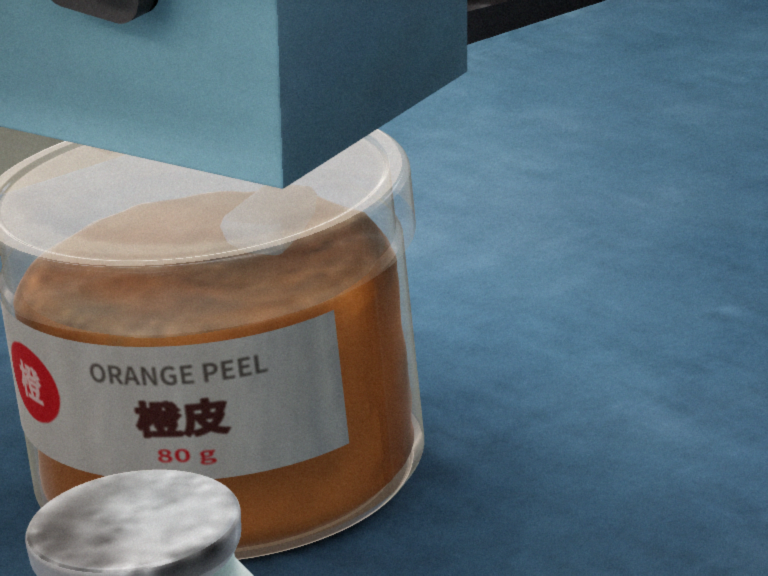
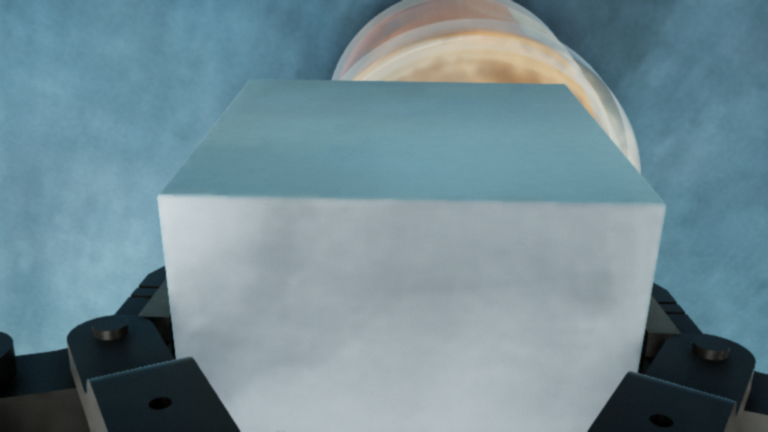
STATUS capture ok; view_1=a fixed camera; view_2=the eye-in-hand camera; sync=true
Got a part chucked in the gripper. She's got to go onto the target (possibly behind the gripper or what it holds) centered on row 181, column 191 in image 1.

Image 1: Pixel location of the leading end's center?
(230, 97)
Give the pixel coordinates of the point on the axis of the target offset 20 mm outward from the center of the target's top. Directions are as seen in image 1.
(178, 84)
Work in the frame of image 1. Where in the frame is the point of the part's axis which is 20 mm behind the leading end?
(226, 1)
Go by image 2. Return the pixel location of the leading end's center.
(403, 225)
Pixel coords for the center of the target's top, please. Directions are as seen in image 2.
(470, 202)
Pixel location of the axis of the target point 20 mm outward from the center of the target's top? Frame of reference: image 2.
(478, 242)
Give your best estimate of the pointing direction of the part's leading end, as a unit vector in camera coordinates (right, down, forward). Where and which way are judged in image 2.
[0.02, -0.40, 0.92]
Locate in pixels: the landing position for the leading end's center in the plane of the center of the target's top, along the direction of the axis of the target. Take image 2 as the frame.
(403, 203)
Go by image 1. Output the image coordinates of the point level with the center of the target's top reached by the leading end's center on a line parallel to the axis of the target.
(237, 151)
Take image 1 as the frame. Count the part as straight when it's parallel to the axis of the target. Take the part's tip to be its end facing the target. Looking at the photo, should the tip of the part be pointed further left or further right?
It should be pointed further right.
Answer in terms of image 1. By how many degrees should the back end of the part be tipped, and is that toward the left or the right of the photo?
5°, toward the left.
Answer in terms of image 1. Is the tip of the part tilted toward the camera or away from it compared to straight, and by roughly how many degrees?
Away from the camera, 2°
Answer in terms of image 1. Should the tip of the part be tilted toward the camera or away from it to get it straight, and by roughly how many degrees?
Toward the camera, 2°
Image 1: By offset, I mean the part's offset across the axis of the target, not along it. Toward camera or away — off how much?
13.8 mm away from the camera.
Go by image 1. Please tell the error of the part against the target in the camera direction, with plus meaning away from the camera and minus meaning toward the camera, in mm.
+13.8 mm
